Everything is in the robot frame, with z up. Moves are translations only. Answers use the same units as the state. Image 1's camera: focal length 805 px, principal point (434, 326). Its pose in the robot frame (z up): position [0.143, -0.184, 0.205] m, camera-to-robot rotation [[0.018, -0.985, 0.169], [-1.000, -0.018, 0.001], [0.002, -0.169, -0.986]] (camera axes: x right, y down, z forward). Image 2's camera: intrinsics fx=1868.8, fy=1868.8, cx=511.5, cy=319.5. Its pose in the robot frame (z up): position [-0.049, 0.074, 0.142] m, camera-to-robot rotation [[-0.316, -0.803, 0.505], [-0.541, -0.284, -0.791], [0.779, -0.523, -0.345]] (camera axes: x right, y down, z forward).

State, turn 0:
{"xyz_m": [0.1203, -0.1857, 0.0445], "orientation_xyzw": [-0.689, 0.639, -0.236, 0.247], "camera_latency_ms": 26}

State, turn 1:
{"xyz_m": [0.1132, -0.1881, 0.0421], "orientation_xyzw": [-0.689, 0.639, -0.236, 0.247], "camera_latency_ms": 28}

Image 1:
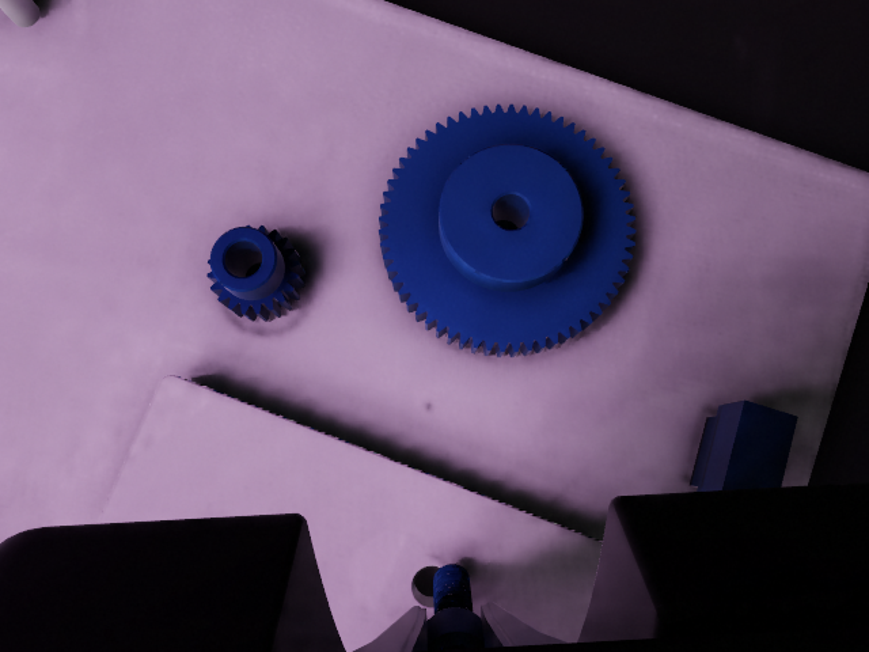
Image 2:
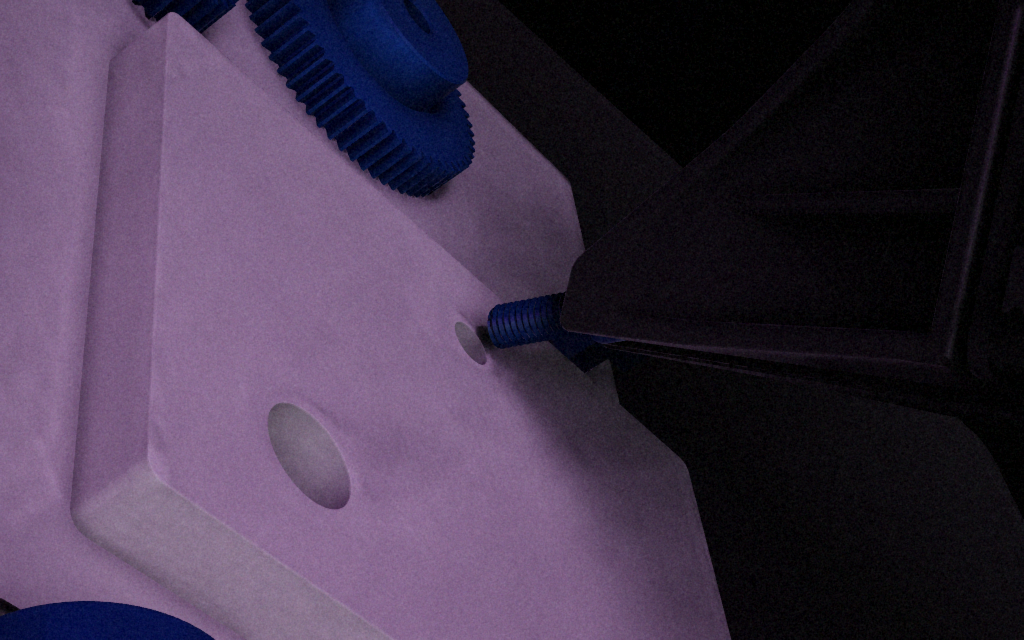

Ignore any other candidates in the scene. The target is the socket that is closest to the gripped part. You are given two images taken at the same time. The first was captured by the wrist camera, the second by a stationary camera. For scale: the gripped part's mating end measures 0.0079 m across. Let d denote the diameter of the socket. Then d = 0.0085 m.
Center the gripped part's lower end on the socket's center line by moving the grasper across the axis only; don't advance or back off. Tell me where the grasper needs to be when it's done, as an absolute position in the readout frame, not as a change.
[0.1110, -0.1839, 0.0421]
